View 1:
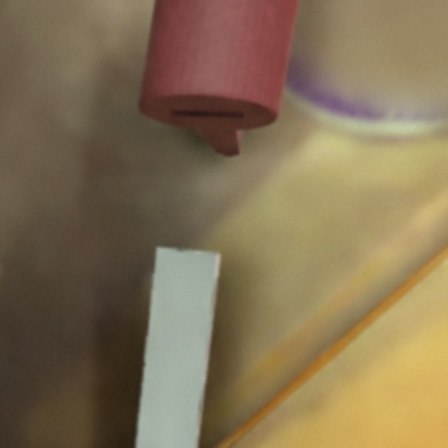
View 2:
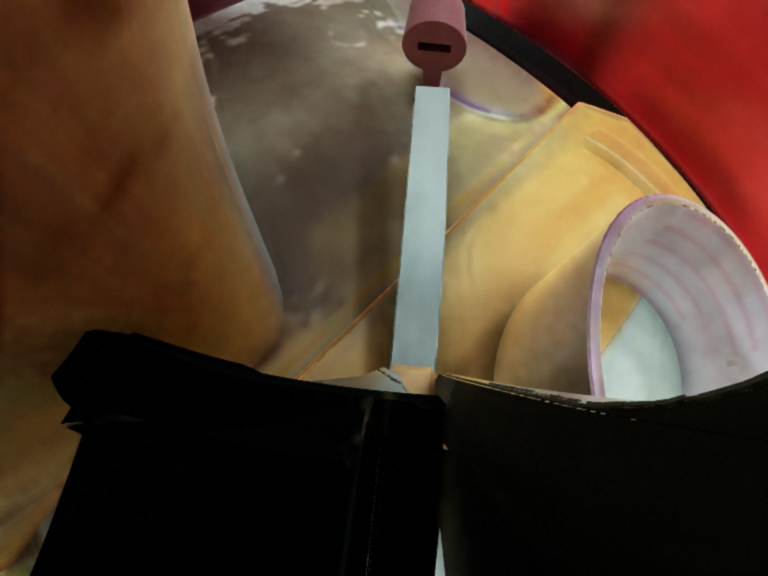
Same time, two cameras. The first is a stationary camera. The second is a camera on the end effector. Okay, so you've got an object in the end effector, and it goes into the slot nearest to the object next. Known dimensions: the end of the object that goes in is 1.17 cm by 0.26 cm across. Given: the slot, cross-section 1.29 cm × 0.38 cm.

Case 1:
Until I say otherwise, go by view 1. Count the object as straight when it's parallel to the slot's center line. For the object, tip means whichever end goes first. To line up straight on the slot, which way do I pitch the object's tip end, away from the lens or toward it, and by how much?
Away from the lens, 9°
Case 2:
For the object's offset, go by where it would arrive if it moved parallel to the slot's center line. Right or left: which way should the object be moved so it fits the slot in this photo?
left
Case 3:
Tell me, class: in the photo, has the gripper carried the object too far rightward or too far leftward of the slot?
It has carried it too far rightward.
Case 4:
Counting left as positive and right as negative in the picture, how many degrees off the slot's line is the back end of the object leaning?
-3°
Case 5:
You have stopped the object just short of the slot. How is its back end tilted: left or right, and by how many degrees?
Right, 3°
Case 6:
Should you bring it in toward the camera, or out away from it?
In toward the camera
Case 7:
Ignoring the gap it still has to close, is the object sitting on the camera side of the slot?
No
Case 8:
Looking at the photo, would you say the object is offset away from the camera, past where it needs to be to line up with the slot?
Yes
